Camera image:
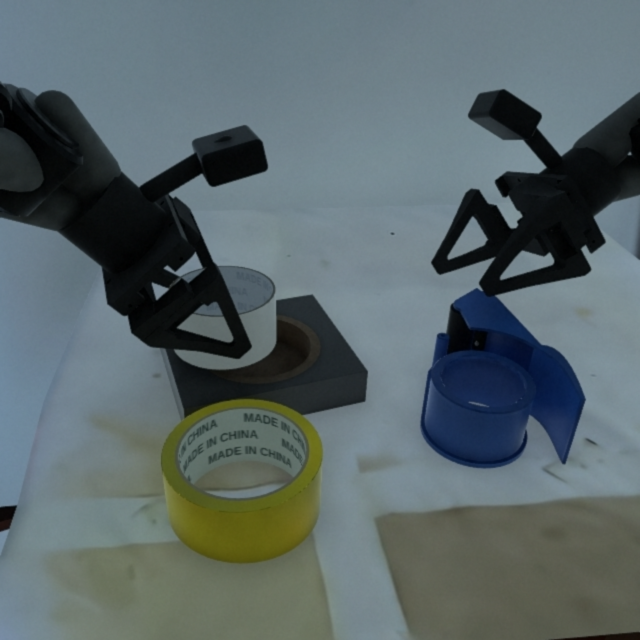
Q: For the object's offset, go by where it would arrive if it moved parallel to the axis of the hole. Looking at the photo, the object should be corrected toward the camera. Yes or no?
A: Yes
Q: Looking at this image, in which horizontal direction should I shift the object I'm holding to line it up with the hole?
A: To the right.
